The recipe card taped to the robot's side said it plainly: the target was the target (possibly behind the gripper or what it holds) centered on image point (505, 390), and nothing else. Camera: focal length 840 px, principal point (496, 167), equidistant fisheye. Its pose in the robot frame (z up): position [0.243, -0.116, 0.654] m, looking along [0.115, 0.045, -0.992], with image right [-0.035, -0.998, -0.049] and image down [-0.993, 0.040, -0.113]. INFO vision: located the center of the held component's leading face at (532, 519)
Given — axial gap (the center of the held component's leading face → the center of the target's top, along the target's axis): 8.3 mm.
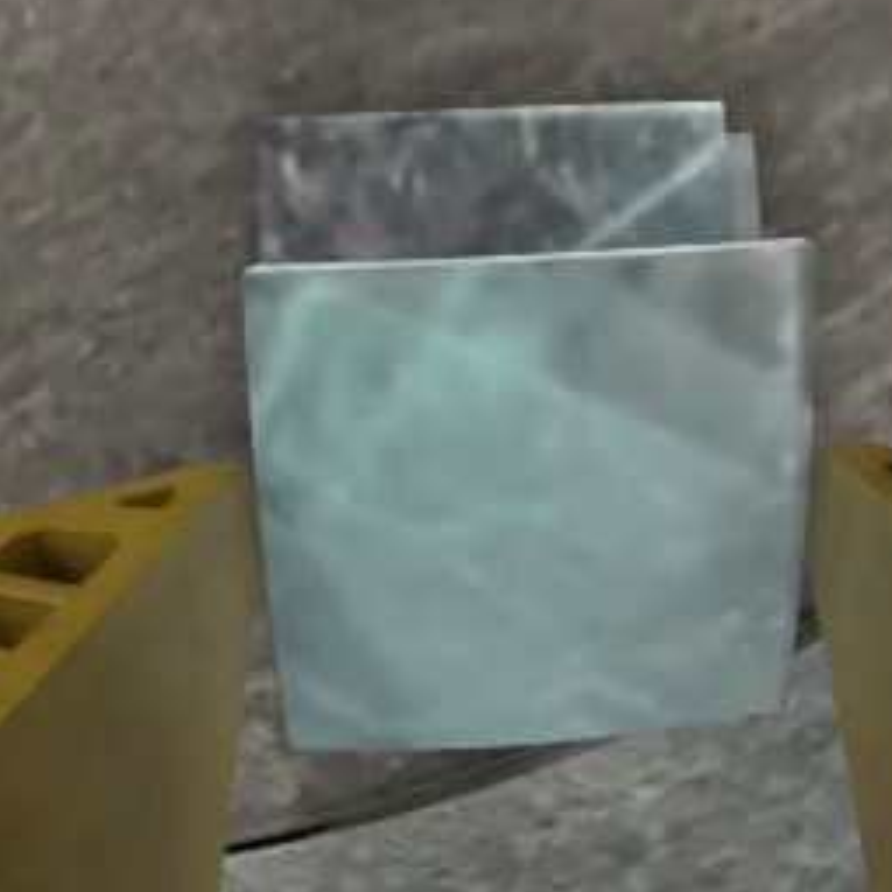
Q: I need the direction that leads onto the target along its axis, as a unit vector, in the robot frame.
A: [0.00, 0.00, -1.00]
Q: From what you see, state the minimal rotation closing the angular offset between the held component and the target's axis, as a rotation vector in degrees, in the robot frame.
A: [-1, 7, 0]
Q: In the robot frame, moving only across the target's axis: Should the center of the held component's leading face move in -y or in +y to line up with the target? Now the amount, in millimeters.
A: +y, 3 mm
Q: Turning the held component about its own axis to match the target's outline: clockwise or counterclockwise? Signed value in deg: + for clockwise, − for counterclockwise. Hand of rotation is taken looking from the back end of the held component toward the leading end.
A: 0
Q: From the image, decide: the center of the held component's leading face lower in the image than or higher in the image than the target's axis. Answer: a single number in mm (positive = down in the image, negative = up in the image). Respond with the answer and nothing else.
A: 15
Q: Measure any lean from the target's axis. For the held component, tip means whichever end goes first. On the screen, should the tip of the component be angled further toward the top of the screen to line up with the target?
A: No
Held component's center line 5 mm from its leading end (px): (533, 536)
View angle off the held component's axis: 24°
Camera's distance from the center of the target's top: 11.0 cm
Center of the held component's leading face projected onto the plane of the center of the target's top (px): (533, 501)
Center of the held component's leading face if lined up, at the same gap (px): (502, 400)
